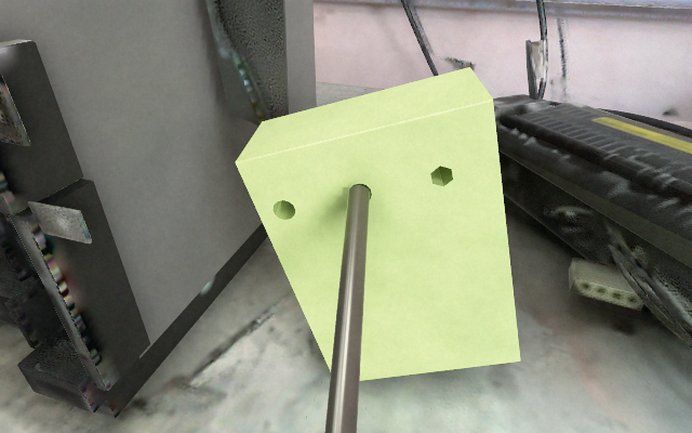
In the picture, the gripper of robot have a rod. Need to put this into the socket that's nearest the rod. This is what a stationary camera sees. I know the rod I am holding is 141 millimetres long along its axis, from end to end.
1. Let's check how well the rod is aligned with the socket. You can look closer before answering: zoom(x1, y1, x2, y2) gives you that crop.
zoom(280, 130, 450, 300)
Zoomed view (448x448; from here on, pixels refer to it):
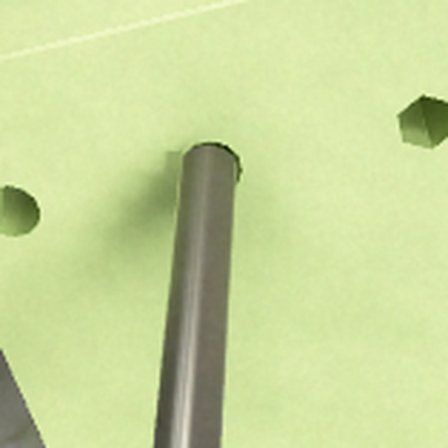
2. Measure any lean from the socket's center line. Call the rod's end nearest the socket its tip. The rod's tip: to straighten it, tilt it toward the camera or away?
Away, by 18°.
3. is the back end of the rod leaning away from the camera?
yes
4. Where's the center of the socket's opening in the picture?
(210, 168)
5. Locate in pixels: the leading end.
(208, 164)
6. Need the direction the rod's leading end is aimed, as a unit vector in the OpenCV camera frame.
[0.08, -0.77, 0.63]
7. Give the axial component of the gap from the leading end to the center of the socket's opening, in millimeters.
2.1 mm
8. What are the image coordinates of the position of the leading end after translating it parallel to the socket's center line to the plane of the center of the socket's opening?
(209, 154)
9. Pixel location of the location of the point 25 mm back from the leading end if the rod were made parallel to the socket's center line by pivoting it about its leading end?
(195, 318)
